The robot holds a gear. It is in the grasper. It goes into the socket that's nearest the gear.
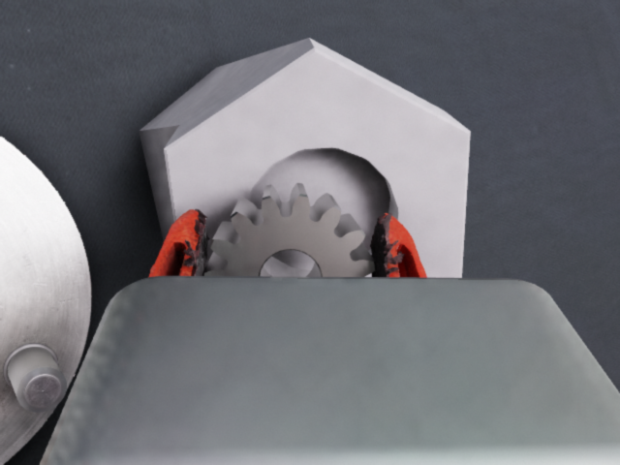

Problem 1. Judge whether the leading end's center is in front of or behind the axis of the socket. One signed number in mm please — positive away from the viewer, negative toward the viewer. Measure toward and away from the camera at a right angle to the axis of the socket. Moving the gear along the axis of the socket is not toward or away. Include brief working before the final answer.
Leading end at (288, 256), socket at (321, 222)
Gap along the axis ≈ 7.1 mm
Pushed straight in, it lands at (288, 246)
Its miss has a component of 20.0 px away from the viewer
Scale that way ≈ 3.14 px/mm
Offset = 20.0 / 3.14 = 6.4 mm
=> 6.4

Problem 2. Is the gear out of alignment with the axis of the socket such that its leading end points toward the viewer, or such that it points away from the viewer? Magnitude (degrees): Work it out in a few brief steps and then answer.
If it were straight, the gear would be seen about 25° from end-on
It's seen about 13° from end-on
Its rear end leans 25 - 13 = 12° toward the viewer, so its leading end points away from the viewer
=> 12° away
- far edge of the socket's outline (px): (328, 291)
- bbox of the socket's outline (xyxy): [243, 148, 397, 291]
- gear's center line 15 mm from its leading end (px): (289, 269)
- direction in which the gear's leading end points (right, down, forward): [-0.05, -0.19, 0.98]
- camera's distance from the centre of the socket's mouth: 17.5 cm
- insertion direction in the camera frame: [-0.05, -0.38, 0.92]
